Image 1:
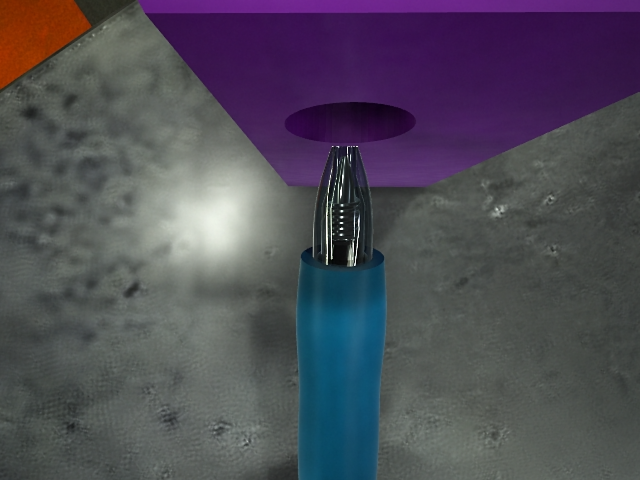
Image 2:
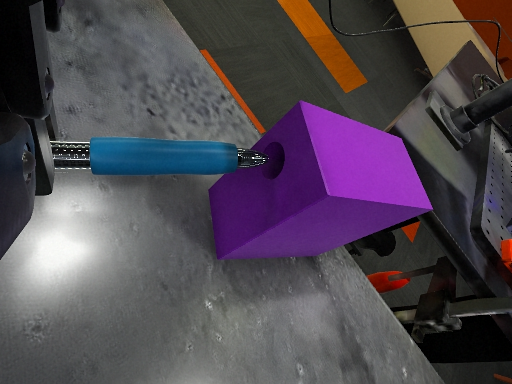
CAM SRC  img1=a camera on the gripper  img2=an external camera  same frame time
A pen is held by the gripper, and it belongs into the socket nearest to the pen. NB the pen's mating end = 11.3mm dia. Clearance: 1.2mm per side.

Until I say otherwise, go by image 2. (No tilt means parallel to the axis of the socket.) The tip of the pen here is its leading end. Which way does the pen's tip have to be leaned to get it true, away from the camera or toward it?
Away
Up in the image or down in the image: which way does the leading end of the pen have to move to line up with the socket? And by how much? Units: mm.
0 mm
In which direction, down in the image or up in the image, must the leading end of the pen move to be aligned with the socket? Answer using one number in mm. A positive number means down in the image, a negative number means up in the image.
0
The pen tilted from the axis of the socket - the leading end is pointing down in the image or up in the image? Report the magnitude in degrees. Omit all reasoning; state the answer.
up, 10°
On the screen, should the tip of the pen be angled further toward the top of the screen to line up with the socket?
No
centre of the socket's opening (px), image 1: [349, 126]
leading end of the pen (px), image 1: [344, 146]
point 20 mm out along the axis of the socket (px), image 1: [347, 315]
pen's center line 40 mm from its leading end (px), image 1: [339, 441]
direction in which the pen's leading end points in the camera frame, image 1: [0.00, -0.96, -0.29]
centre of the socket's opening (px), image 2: [272, 160]
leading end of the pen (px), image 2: [267, 158]
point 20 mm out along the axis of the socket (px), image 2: [222, 150]
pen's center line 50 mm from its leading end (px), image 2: [108, 156]
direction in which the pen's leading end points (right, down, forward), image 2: [0.93, -0.03, 0.37]
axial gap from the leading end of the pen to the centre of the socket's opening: 2 mm
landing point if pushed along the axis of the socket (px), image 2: [271, 159]
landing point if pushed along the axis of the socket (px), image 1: [344, 126]
